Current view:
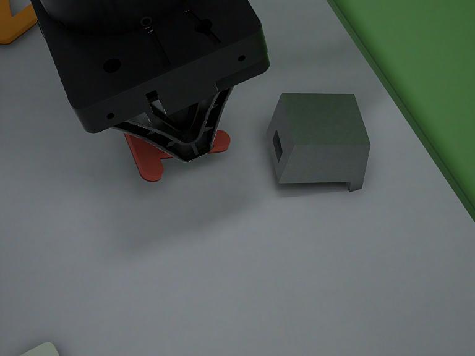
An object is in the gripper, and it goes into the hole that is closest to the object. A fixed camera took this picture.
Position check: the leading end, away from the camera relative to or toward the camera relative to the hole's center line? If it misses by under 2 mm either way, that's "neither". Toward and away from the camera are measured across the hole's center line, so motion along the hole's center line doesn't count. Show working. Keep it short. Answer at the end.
Leading end at (229, 139), hole at (277, 146)
Gap along the axis ≈ 19.0 mm
Pushed straight in, it lands at (271, 139)
Its miss has a component of 6.3 px away from the camera
Scale that way ≈ 0.74 px/mm
Offset = 6.3 / 0.74 = 8.5 mm
Final answer: away
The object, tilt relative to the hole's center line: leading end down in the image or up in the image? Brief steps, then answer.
Leading end at (229, 139)
30 mm back along its center line: (164, 147)
If it were straight, that would be at (160, 139)
The difference has a component of 7.5 px down in the image
At about 2.4 px/mm, that's 7.5 / 2.4 = 3.1 mm
Its tail end leans asin(3.1 / 30) = 6° that way, so its leading end points up in the image
Final answer: up
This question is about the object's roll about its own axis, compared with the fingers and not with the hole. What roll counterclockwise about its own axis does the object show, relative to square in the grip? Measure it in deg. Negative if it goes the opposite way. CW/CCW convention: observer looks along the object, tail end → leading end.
-5
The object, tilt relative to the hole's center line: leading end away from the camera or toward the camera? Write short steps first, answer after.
Leading end at (229, 139)
30 mm back along its center line: (164, 147)
If it were straight, that would be at (160, 139)
The difference has a component of 2.3 px toward the camera
At about 0.49 px/mm, that's 2.3 / 0.49 = 4.7 mm
Its tail end leans asin(4.7 / 30) = 9° that way, so its leading end points away from the camera
Final answer: away
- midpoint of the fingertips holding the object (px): (191, 144)
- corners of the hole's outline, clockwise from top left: (276, 128), (282, 152), (278, 163), (272, 139)
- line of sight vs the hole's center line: 71 degrees
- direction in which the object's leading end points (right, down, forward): [0.90, -0.13, 0.42]
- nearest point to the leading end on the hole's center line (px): (234, 146)
